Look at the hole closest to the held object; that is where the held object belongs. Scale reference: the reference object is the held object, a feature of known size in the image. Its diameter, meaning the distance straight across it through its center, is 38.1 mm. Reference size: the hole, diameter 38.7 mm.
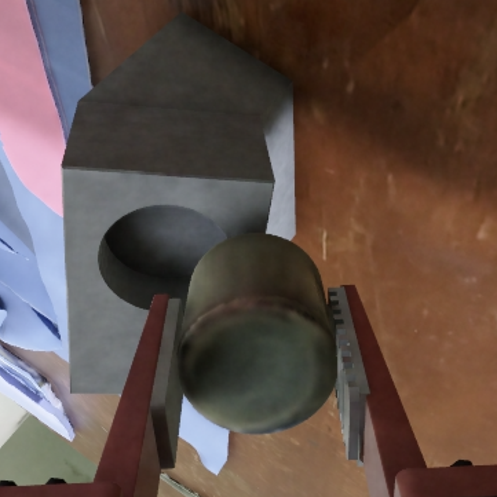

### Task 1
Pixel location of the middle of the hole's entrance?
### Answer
(166, 261)
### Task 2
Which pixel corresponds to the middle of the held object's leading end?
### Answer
(256, 292)
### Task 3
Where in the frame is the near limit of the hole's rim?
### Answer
(159, 204)
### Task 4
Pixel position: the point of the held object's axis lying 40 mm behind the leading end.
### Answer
(257, 369)
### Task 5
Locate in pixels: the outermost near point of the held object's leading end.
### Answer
(254, 230)
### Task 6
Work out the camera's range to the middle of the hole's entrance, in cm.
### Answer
19.7 cm
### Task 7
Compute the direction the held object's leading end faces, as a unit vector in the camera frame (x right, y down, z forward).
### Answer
[0.00, -0.42, 0.91]
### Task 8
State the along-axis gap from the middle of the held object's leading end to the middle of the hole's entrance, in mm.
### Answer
9 mm
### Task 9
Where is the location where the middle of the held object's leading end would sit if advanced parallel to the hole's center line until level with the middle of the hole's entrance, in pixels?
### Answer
(253, 272)
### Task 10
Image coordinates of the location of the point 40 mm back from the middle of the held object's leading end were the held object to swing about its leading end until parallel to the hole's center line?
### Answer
(272, 398)
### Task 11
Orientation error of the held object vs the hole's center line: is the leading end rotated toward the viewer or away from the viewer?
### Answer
Away
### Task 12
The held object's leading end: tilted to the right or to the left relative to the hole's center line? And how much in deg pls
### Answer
Right, 5°
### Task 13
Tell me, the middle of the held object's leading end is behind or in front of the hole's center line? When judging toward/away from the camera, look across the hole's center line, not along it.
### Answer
Behind
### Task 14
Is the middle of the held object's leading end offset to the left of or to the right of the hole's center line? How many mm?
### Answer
Right, 25 mm
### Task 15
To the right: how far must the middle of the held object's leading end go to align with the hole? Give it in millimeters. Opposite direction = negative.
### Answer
-25
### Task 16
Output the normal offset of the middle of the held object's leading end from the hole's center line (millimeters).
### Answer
26 mm
